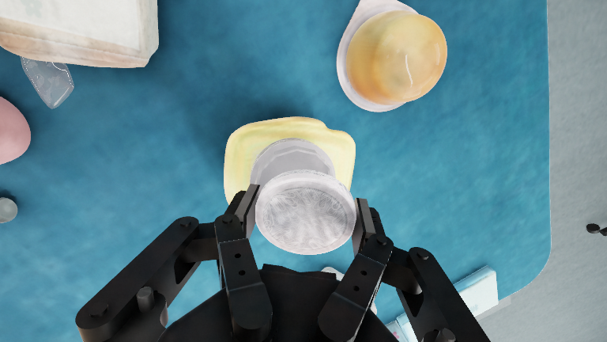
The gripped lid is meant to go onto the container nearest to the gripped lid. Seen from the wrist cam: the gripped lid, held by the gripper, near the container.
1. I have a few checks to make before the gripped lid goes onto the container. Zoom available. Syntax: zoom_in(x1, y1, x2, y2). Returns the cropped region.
zoom_in(180, 120, 380, 320)
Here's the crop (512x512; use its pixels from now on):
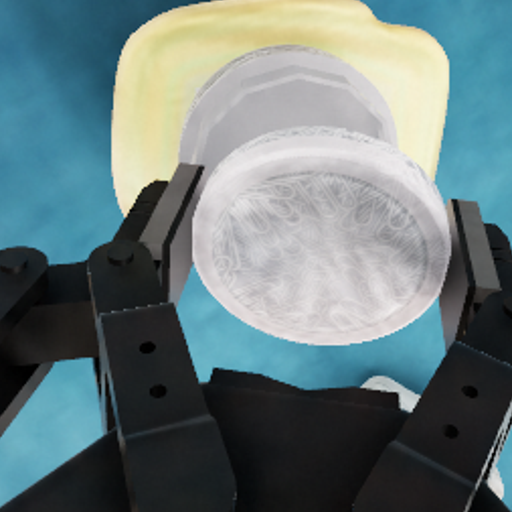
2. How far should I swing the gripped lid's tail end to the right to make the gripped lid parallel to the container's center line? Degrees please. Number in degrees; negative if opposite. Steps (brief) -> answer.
Leading end at [321, 231]
10 mm back along its center line: [318, 259]
If it were straight, that would be at [330, 253]
The difference has a component of 13.5 px to the left
At about 4.23 px/mm, that's 13.5 / 4.23 = 3.2 mm
Its tail end leans asin(3.2 / 10) = 19° that way, so its leading end points to the right
Answer: 19
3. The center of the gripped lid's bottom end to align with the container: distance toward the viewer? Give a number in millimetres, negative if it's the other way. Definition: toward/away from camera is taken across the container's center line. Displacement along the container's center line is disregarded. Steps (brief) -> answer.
Leading end at [321, 231], container at [296, 173]
Gap along the axis ≈ 18.7 mm
Pushed straight on, it lands at [307, 197]
Its miss has a component of 26.2 px away from the viewer
Scale that way ≈ 3.25 px/mm
Offset = 26.2 / 3.25 = 8.1 mm
Answer: 8.1
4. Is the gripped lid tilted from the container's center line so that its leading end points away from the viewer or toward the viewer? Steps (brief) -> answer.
Leading end at [321, 231]
10 mm back along its center line: [318, 259]
If it were straight, that would be at [330, 253]
The difference has a component of 2.9 px away from the viewer
At about 3.54 px/mm, that's 2.9 / 3.54 = 0.8 mm
Its tail end leans asin(0.8 / 10) = 5° that way, so its leading end points toward the viewer
Answer: Toward
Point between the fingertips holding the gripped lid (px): [323, 216]
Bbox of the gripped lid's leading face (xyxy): [199, 125, 448, 319]
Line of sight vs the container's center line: 27°
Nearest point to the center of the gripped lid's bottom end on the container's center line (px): [310, 206]
